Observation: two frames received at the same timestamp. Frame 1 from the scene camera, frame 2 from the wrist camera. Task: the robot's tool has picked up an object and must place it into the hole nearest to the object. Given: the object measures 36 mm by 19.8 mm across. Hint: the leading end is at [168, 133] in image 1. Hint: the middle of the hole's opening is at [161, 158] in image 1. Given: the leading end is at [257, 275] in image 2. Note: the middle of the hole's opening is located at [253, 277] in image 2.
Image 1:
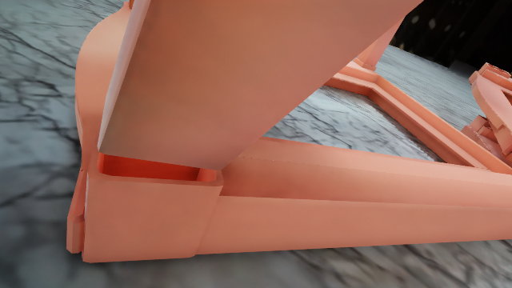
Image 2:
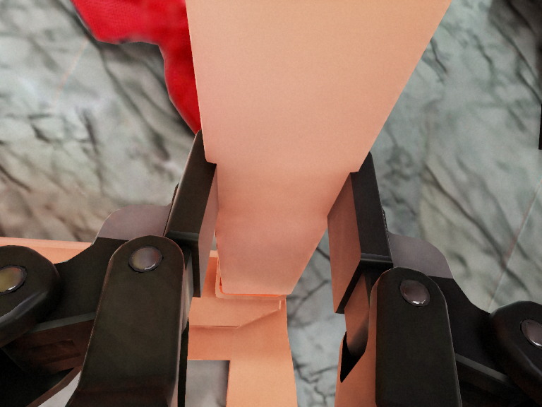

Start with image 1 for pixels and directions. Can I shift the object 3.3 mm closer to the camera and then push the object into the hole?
No. That move goes the wrong way. Swing the object's rear end 11.1° left and 23.5° farther from the camera, pivoting on its leading end. Move the object 3.3 mm farther from the camera. Then guide it straight in.
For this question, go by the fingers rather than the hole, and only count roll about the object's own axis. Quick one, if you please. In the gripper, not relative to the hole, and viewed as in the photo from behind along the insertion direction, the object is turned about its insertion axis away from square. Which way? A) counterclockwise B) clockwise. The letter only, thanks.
A
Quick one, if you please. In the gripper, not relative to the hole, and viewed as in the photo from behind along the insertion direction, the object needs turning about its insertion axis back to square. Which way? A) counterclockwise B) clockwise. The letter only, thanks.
B
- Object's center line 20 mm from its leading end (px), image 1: [193, 96]
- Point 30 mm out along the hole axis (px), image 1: [180, 76]
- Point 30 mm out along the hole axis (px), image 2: [262, 287]
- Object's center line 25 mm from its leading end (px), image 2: [260, 259]
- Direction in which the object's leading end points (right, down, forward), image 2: [-0.09, 0.47, 0.88]
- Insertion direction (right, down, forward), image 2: [-0.19, 0.05, 0.98]
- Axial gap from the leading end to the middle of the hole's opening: 12.6 mm
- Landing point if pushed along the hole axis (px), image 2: [254, 271]
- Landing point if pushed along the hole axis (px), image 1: [160, 164]
